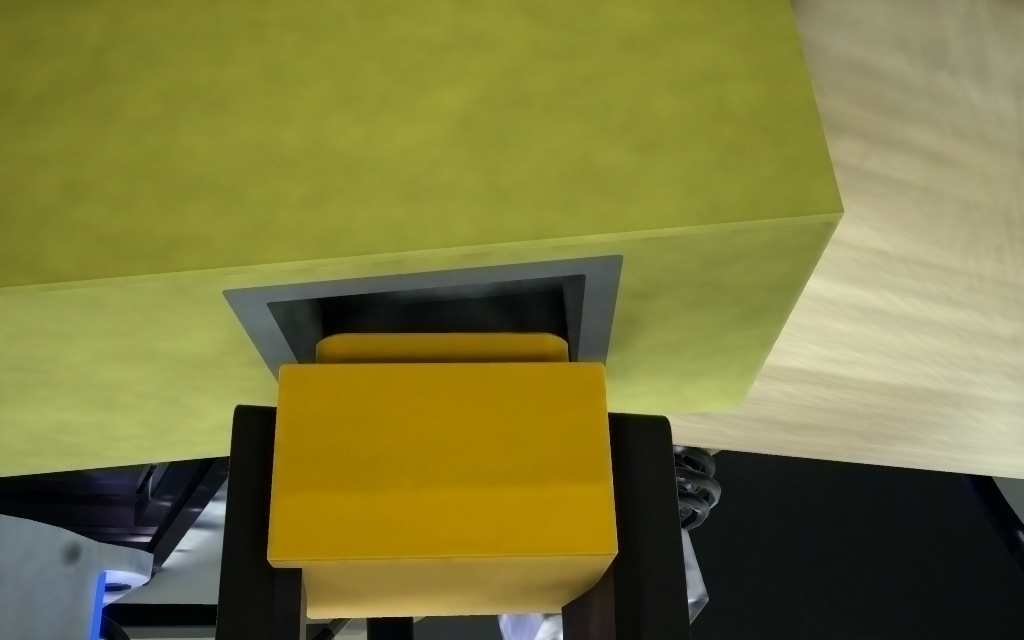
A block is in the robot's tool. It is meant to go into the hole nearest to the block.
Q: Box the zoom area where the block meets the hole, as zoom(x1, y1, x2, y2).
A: zoom(170, 40, 770, 640)
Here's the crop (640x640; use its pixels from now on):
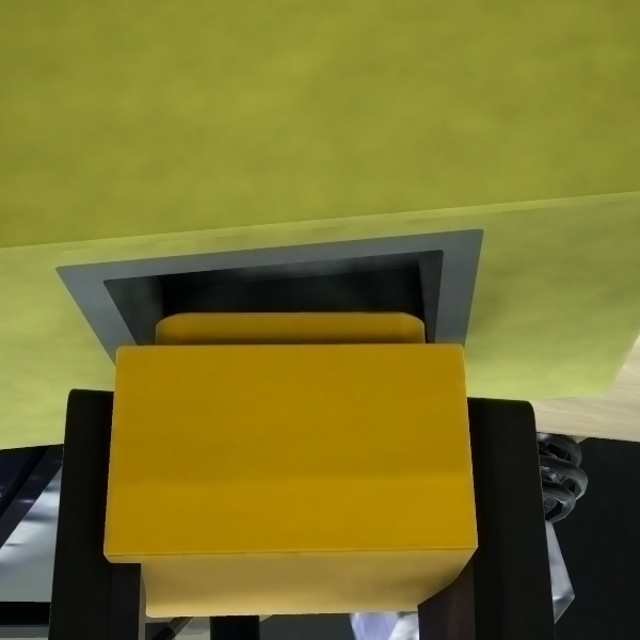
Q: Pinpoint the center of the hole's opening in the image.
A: [287, 331]
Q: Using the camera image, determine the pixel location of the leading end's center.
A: [291, 361]
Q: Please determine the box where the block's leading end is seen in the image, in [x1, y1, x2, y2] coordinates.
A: [152, 310, 427, 404]
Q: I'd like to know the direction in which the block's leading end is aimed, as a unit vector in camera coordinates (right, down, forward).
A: [-0.03, -0.91, 0.42]
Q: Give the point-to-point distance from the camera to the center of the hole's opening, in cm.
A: 12.1 cm
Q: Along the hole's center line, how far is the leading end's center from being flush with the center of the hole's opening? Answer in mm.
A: 4 mm
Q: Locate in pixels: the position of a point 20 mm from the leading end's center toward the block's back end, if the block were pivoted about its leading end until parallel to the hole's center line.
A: [303, 548]
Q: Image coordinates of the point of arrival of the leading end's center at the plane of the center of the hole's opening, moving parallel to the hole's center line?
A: [289, 330]
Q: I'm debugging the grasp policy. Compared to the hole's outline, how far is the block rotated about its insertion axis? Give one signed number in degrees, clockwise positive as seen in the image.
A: 4.5°
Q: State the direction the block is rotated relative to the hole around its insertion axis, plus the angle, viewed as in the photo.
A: clockwise, 4.5°
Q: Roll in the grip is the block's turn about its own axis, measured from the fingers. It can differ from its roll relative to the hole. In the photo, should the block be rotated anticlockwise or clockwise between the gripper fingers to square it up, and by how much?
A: It should be rotated 6.7° clockwise between the fingers.
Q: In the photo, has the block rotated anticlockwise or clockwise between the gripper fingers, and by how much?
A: It has rotated 6.7° anticlockwise between the fingers.
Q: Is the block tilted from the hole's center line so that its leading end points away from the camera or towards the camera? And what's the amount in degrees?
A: away, 0.2 degrees
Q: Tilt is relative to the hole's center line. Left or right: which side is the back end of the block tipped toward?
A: Left
